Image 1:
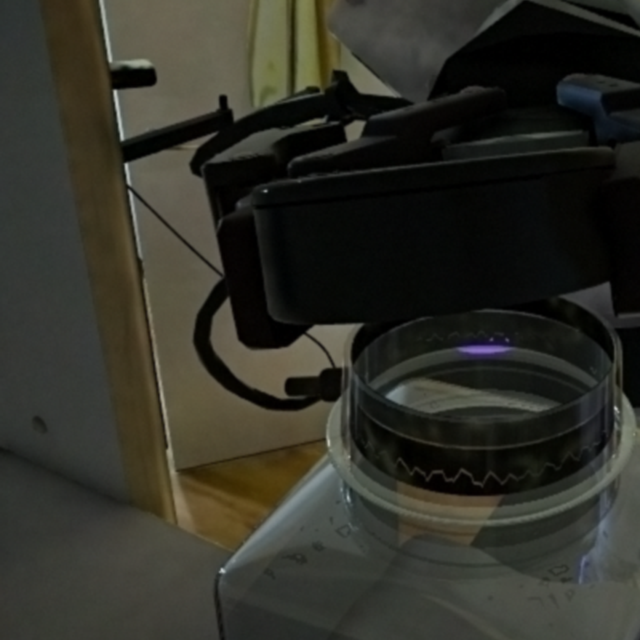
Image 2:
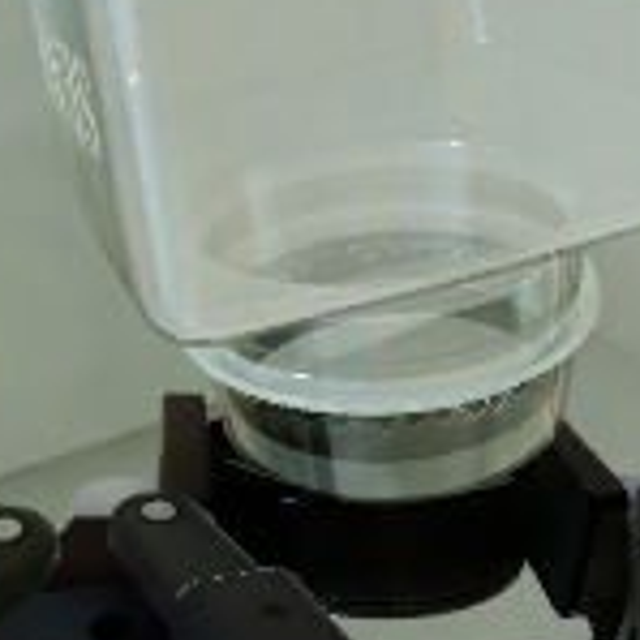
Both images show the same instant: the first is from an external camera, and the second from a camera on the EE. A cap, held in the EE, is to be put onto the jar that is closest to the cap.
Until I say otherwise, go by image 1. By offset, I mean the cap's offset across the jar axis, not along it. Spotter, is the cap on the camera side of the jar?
Yes

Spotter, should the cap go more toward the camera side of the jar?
No

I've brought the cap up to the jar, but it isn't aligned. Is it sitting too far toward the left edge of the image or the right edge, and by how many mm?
The left edge, 5.1 mm

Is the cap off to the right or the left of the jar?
It's off to the left.

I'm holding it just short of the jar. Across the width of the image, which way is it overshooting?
To the left.

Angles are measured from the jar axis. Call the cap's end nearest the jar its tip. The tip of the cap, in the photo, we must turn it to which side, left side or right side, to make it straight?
left

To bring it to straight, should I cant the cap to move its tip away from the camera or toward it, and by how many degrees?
Tip away from the camera, 20.3°

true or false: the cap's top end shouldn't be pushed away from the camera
true
